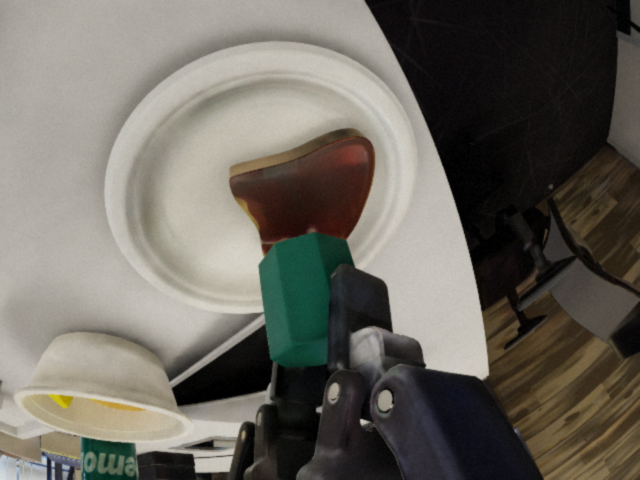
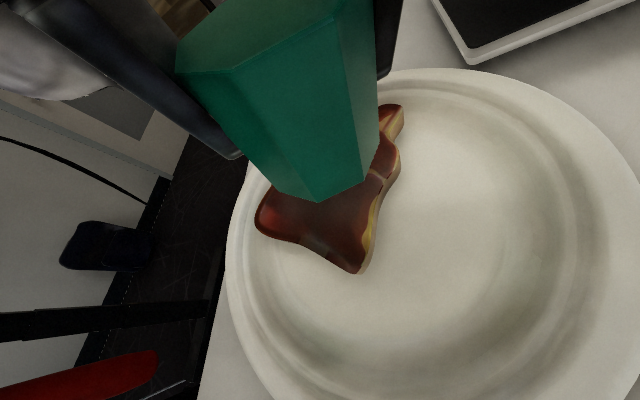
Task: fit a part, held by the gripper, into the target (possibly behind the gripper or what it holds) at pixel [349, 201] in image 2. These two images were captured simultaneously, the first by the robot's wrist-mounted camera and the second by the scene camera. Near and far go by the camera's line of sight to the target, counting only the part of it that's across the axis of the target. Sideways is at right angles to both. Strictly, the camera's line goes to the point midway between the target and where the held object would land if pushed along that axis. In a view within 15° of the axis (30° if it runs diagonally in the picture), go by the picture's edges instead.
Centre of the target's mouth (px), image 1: (275, 219)
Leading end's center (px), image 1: (305, 261)
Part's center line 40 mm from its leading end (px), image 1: (326, 352)
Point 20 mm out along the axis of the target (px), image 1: (284, 249)
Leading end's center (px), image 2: (320, 153)
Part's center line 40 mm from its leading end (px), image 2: (259, 9)
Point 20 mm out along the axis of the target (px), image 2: (331, 180)
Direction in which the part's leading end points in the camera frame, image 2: [0.29, 0.46, 0.84]
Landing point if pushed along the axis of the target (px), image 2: (343, 182)
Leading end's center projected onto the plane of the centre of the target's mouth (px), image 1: (292, 226)

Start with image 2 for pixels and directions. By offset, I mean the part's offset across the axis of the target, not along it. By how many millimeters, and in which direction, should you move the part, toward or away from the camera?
9.8 mm toward the camera

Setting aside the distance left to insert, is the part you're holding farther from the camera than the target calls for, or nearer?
Farther

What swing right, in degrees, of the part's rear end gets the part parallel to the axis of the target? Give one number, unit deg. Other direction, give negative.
-10

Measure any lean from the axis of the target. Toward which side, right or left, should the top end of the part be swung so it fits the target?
left

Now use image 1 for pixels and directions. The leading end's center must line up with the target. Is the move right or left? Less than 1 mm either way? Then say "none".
Left

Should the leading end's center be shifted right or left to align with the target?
Left

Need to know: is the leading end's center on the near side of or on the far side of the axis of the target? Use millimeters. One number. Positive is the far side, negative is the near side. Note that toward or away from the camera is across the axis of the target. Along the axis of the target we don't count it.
7.8

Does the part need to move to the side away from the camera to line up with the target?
No
